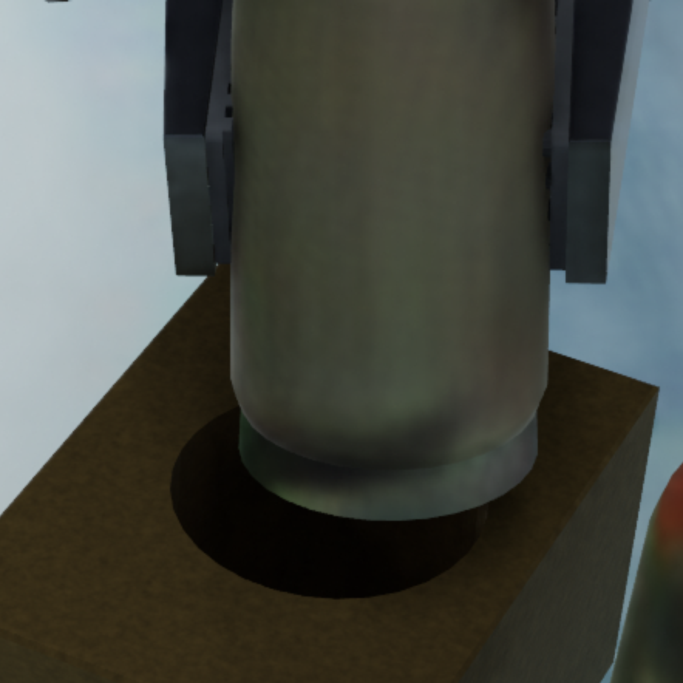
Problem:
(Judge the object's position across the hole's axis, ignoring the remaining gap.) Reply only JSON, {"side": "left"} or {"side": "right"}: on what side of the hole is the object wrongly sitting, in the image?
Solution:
{"side": "right"}
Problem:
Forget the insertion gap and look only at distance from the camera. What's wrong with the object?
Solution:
Too close to the camera.
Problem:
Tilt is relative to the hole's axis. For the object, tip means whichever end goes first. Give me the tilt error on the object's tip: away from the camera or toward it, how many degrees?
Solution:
Toward the camera, 9°
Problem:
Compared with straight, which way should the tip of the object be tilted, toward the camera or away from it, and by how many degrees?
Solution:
Away from the camera, 9°
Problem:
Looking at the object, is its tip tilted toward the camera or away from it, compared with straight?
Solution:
toward
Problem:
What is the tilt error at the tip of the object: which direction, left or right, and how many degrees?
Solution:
Right, 4°
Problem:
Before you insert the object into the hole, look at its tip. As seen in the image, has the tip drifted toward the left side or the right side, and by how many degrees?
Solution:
The right side, 4 degrees
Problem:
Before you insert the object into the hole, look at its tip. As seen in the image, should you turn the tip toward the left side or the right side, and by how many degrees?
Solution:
The left side, 4 degrees
